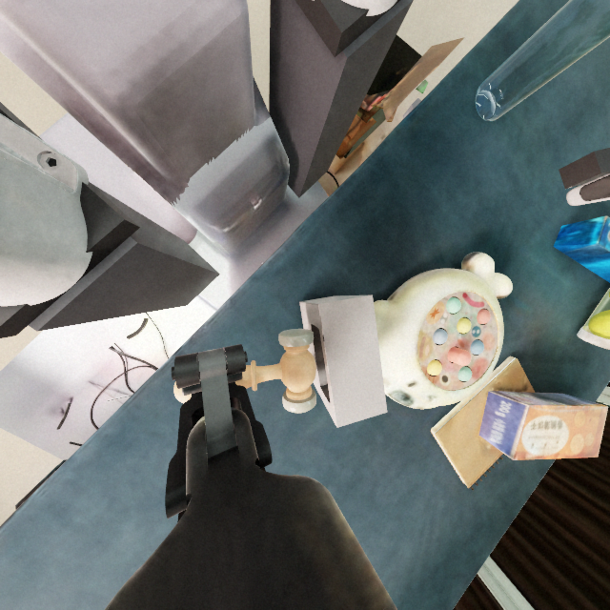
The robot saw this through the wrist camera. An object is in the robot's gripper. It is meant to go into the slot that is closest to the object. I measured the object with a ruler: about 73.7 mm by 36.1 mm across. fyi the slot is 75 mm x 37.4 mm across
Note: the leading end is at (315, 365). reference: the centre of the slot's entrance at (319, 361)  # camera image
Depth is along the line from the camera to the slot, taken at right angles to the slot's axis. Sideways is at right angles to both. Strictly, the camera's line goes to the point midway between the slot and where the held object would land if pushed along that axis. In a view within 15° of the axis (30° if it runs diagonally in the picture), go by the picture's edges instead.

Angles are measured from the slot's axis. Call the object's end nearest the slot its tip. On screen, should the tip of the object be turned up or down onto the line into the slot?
up

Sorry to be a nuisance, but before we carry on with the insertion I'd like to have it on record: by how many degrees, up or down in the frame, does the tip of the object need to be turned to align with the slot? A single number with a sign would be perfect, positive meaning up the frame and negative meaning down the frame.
+3.6°

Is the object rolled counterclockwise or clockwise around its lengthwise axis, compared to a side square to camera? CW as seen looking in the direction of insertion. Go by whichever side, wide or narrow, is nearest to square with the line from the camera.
clockwise

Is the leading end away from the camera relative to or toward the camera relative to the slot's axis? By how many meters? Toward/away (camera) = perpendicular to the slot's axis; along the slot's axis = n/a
Hard to tell from this view: somewhere between 0.020 m toward and 0.001 m away. I'd look again from closer, or from another side.

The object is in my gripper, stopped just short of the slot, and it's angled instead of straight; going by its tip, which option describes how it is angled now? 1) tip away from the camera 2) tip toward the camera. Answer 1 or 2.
1

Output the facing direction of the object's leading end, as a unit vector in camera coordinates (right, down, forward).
[0.96, -0.07, 0.27]

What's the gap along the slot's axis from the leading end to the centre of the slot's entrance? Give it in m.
0.006 m

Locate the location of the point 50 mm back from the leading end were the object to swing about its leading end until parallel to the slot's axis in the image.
(265, 376)

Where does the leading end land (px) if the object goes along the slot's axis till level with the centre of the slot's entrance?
(320, 363)

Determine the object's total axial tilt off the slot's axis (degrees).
7.2°
